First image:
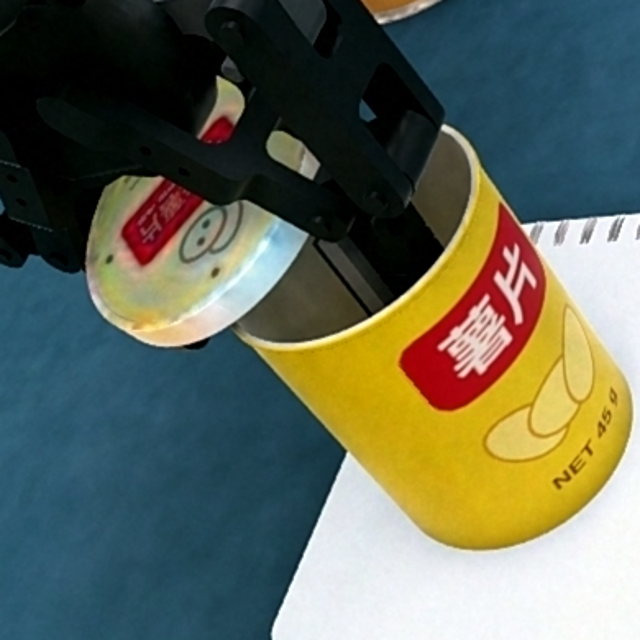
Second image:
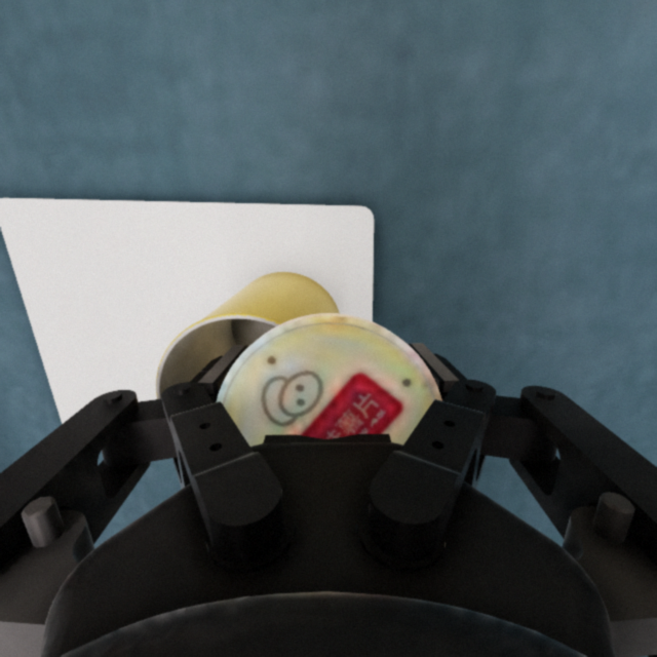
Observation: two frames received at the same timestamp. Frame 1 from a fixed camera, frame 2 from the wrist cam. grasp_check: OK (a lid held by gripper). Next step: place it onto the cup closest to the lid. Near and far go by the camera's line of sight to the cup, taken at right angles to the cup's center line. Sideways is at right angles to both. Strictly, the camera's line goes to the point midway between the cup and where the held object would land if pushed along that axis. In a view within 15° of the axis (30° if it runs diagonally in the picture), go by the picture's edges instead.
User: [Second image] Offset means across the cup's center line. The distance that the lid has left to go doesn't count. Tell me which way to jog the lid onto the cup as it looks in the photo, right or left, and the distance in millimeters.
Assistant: Left, 29.2 millimeters
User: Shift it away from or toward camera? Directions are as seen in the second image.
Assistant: Away
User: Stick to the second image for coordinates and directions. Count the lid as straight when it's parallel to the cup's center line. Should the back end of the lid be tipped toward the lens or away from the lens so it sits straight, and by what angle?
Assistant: Away from the lens, 12.6°
